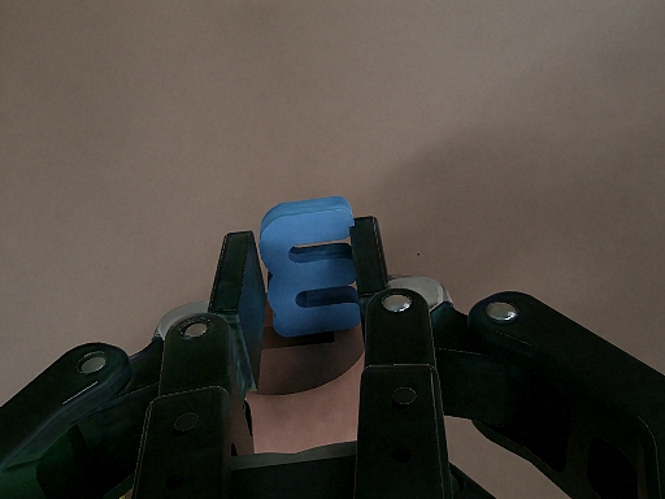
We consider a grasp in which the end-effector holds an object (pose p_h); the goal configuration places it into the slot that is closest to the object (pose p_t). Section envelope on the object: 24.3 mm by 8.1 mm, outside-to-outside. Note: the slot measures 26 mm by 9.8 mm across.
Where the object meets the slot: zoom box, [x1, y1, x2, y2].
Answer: [120, 70, 440, 390]
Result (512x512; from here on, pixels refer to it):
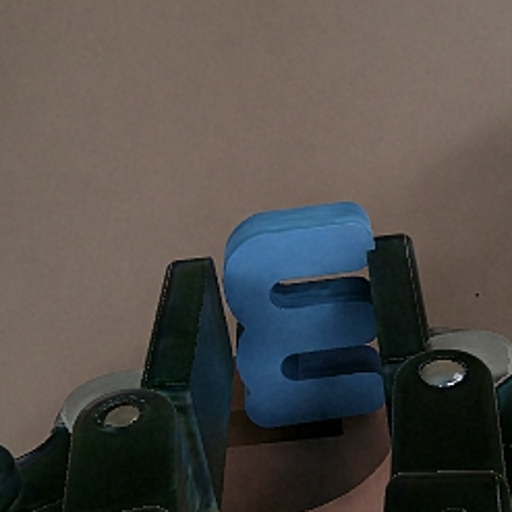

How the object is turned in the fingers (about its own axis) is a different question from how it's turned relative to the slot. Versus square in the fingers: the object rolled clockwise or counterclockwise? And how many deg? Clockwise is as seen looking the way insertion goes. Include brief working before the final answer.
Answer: Across its leading end, its midline runs from [255, 415] to [379, 400]
Square in the fingers, that would run from [255, 414] to [379, 401]
So it's rolled about 1° counterclockwise
Answer: Counterclockwise, 1°

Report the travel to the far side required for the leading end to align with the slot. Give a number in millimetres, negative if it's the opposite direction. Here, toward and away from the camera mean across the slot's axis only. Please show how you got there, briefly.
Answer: Leading end at [317, 408], slot at [266, 424]
Gap along the axis ≈ 0.7 mm
Pushed straight in, it lands at [317, 411]
Its miss has a component of 5.4 px to the far side
Scale that way ≈ 3.62 px/mm
Offset = 5.4 / 3.62 = 1.5 mm
Answer: -1.5
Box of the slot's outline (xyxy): [188, 399, 343, 451]
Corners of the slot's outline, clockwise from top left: [193, 414], [340, 399], [343, 435], [188, 451]
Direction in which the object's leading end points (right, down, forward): [0.09, 0.86, 0.51]
